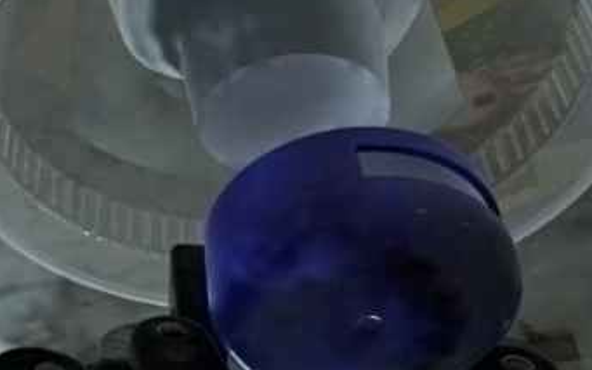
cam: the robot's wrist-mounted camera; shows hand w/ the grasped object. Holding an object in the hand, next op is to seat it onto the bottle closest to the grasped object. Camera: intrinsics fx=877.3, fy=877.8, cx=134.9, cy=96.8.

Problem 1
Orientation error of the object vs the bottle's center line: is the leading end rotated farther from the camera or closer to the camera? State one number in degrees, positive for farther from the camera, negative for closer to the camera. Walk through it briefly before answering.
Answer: Leading end at [346, 235]
10 mm back along its center line: [360, 290]
If it were straight, that would be at [359, 299]
The difference has a component of 6.7 px closer to the camera
At about 3.68 px/mm, that's 6.7 / 3.68 = 1.8 mm
Its rear end leans asin(1.8 / 10) = 10° that way, so its leading end points farther from the camera
Answer: 10
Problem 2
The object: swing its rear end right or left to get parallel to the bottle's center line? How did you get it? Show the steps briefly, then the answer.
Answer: Leading end at [346, 235]
10 mm back along its center line: [360, 290]
If it were straight, that would be at [359, 299]
The difference has a component of 2.5 px right
At about 7.74 px/mm, that's 2.5 / 7.74 = 0.3 mm
Its rear end leans asin(0.3 / 10) = 2° that way, so its leading end points left
Answer: Left
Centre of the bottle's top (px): [292, 120]
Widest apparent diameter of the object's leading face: 292 px
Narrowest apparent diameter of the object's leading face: 197 px
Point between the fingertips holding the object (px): [286, 293]
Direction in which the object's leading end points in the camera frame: [0.01, -0.61, 0.79]
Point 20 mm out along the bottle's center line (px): [309, 227]
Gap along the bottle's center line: 22.2 mm
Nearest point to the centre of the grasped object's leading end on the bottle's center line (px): [311, 240]
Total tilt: 11 degrees
